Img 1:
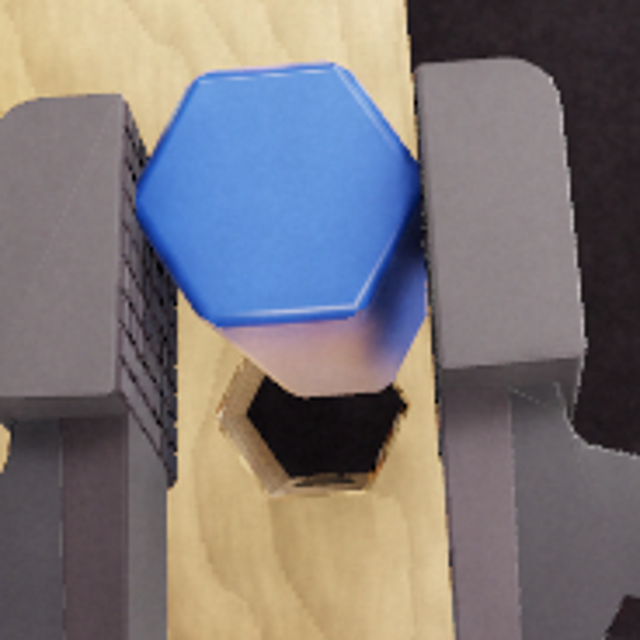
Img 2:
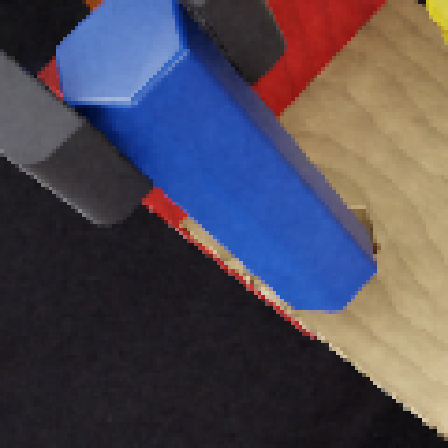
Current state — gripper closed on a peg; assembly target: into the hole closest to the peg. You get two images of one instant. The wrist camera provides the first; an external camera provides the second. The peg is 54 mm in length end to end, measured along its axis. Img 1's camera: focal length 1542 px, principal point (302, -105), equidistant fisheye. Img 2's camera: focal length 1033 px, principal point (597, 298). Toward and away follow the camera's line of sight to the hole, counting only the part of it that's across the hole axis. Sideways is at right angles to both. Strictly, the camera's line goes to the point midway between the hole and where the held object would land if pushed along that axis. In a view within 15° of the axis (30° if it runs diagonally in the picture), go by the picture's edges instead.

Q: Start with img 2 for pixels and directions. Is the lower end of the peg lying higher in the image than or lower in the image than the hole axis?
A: lower
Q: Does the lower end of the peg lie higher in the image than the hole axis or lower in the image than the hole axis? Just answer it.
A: lower
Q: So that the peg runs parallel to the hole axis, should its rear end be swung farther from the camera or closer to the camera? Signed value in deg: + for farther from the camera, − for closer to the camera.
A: 4
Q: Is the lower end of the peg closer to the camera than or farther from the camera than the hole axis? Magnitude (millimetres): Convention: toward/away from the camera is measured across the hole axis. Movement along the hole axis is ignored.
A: 9.1 mm closer
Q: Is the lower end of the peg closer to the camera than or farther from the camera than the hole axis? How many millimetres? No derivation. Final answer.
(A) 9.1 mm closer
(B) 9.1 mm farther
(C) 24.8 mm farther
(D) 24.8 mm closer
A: A
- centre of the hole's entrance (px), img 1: (313, 412)
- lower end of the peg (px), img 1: (335, 312)
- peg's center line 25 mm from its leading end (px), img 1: (314, 269)
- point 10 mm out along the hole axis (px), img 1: (308, 413)
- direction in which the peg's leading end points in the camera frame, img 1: [0.08, 0.39, 0.92]
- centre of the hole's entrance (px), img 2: (327, 249)
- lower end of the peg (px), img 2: (329, 268)
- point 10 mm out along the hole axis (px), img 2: (296, 218)
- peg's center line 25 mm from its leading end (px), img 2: (250, 185)
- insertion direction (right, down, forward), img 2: [0.26, 0.43, 0.86]
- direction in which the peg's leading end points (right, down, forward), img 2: [0.18, 0.41, 0.89]
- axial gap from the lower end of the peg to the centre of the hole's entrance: 7.0 mm
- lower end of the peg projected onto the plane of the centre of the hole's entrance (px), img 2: (350, 288)
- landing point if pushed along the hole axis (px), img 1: (337, 316)
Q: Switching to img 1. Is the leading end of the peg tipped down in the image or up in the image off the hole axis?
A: down
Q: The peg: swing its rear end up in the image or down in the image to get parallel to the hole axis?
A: down
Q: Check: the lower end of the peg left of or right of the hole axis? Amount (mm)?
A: 2.3 mm right
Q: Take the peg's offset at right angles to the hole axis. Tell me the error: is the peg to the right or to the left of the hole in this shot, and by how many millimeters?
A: To the right, 2.3 millimeters
